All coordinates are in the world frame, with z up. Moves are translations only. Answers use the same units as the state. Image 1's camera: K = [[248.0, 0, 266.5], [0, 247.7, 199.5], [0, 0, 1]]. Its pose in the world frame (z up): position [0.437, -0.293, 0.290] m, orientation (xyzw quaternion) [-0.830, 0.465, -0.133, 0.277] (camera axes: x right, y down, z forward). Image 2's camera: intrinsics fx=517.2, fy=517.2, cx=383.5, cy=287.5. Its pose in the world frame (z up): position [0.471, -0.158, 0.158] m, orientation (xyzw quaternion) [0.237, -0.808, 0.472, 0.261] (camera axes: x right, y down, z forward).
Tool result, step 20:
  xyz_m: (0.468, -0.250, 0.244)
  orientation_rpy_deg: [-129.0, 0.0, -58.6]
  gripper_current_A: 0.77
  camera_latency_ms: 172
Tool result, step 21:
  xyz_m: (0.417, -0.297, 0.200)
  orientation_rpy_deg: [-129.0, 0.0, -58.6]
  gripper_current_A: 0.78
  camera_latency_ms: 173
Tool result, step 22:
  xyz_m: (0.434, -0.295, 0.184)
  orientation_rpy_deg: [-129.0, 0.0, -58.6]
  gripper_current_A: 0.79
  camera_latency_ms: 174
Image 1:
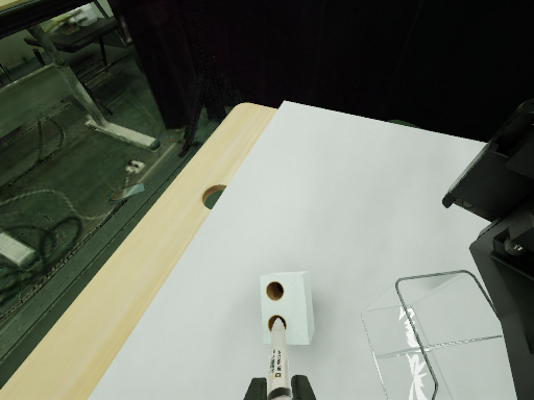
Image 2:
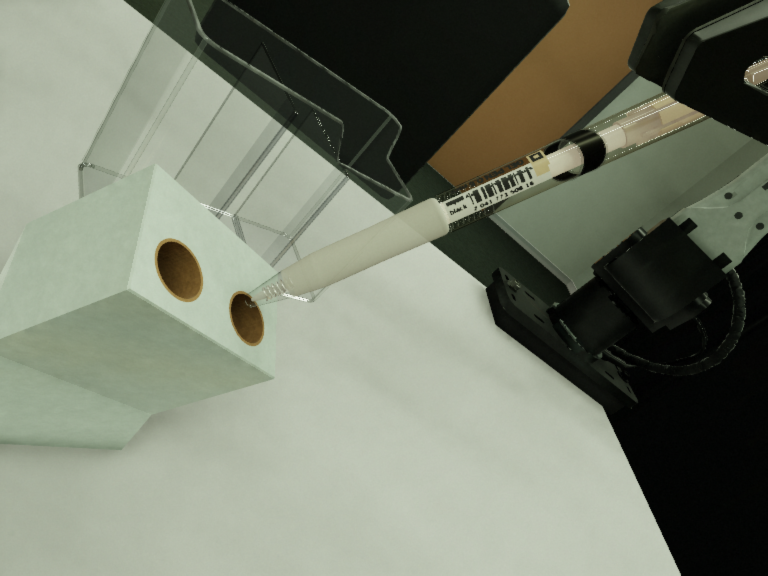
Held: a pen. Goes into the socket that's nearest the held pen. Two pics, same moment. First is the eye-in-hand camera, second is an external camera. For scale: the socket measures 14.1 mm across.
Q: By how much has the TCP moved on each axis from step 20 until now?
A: (-0.034, -0.045, -0.060)
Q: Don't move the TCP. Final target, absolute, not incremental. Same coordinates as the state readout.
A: (0.434, -0.295, 0.184)
